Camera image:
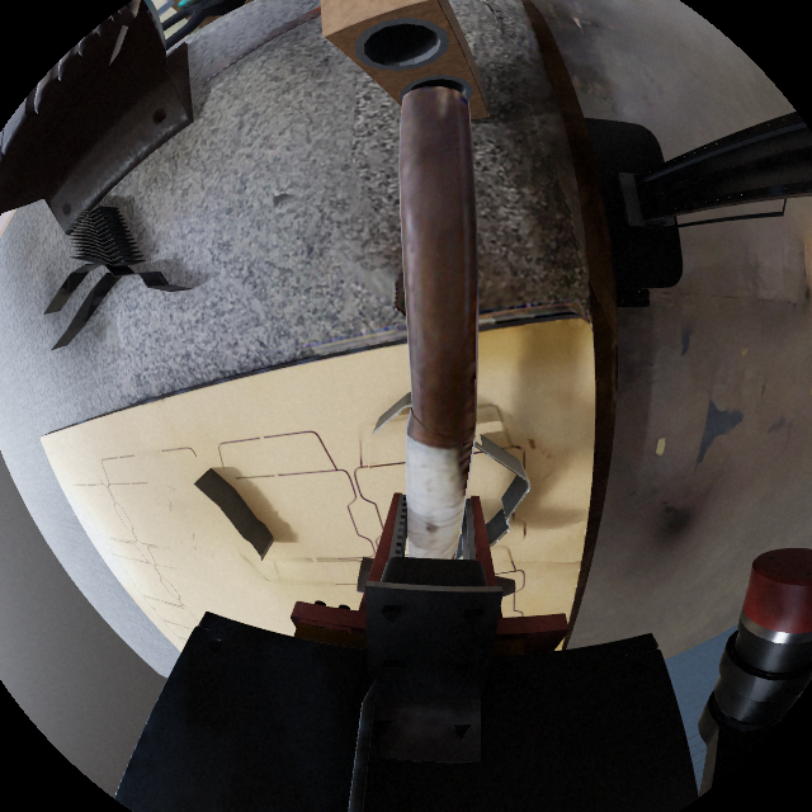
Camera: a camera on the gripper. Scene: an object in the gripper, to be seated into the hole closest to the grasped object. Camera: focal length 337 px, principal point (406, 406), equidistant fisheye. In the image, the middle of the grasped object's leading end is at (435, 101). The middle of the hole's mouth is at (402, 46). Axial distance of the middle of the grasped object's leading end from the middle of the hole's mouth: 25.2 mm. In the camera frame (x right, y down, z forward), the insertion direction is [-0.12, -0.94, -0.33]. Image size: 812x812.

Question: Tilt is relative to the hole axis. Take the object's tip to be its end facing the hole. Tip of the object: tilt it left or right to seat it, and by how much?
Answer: Left by 6°
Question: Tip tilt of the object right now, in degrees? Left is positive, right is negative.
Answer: -6°
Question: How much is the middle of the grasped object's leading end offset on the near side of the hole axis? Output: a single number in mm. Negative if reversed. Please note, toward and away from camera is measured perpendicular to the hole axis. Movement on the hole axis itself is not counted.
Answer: -10.1
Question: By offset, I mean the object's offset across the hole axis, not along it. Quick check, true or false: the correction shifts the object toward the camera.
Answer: True
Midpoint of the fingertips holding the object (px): (435, 510)
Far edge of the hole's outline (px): (407, 65)
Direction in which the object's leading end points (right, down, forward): [-0.01, -0.94, -0.34]
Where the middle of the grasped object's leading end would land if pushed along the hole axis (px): (426, 57)
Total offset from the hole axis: 13.2 mm
